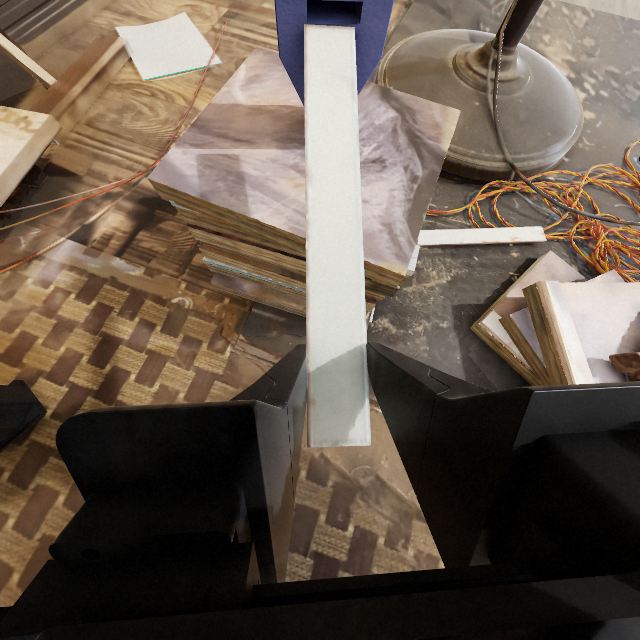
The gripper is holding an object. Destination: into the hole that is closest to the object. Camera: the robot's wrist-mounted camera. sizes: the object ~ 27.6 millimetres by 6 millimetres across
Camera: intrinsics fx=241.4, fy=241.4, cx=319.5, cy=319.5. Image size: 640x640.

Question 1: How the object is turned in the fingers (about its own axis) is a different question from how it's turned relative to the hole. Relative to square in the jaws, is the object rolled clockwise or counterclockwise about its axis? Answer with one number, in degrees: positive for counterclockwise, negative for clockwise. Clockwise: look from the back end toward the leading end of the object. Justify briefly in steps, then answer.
Across its leading end, its midline runs from (303,31) to (353,34)
Square in the fingers, that would run from (303,31) to (353,33)
So it's rolled about 0°
=> 0

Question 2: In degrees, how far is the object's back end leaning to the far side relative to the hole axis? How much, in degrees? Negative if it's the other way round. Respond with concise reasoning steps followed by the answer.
Leading end at (328,32)
50 mm back along its center line: (330,112)
If it were straight, that would be at (339,92)
The difference has a component of 16.7 px to the far side
At about 2.19 px/mm, that's 16.7 / 2.19 = 7.6 mm
Its back end leans asin(7.6 / 50) = 9° that way, so its leading end points to the near side
=> 9

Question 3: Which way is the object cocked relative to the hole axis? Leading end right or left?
right

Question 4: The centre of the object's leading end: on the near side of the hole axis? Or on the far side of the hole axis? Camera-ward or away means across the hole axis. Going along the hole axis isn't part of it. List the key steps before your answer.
Leading end at (328,32), hole at (334,12)
Gap along the axis ≈ 7.2 mm
Pushed straight in, it lands at (327,25)
Its miss has a component of 8.3 px to the far side
Scale that way ≈ 2.58 px/mm
Offset = 8.3 / 2.58 = 3.2 mm
=> far side

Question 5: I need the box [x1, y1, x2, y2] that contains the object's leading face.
[303, 24, 354, 40]

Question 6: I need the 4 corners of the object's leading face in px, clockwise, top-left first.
(303,24), (354,26), (352,40), (304,38)

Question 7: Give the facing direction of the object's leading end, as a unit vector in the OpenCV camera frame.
[-0.02, -0.99, 0.12]

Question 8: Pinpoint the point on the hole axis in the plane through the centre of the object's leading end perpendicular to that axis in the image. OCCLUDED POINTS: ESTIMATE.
(335,20)
